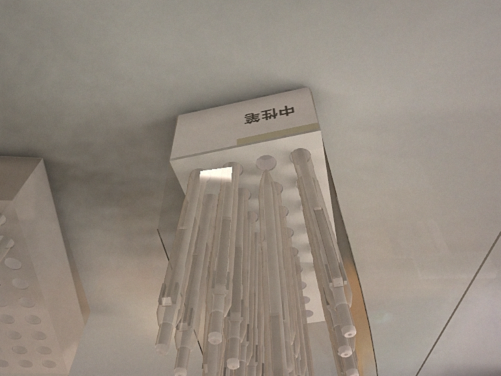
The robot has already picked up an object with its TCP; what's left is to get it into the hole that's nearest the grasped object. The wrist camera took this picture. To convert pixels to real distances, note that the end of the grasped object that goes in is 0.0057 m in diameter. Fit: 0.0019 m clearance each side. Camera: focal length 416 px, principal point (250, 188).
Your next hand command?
Shift the object 2.7 mm toward the camera. Then guide it straight in.
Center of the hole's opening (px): (266, 163)
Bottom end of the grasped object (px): (266, 169)
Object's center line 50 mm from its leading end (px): (271, 247)
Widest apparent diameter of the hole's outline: 19 px
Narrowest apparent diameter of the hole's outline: 15 px
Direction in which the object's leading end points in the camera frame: [-0.02, -0.68, 0.73]
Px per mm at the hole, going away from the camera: 1.6
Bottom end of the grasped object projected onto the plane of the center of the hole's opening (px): (265, 167)
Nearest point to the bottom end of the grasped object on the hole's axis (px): (266, 165)
